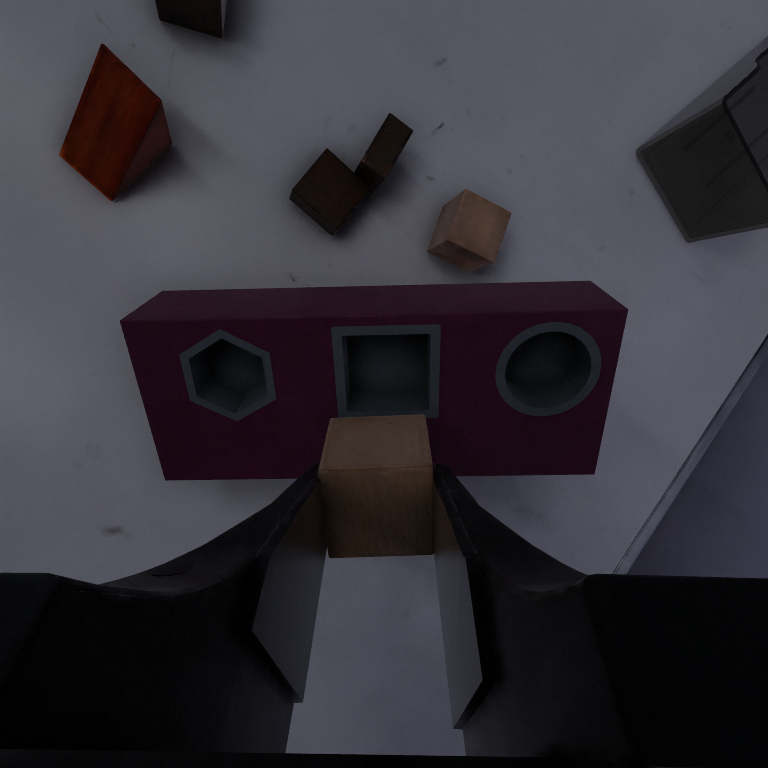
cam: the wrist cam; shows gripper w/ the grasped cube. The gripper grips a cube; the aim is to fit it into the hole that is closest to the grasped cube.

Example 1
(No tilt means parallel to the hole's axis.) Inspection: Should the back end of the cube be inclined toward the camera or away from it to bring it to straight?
The back end should be inclined 3° away from the camera.
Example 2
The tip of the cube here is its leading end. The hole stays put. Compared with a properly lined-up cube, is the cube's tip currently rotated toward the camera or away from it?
The tip is rotated 3° away from the camera.
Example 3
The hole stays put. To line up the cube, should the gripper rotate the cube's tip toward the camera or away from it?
Rotate the tip 3° toward the camera.
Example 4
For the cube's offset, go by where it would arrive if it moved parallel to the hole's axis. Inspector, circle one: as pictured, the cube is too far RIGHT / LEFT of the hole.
Left
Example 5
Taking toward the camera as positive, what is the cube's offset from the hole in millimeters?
-15.3 mm
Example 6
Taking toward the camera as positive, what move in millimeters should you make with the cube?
15.3 mm
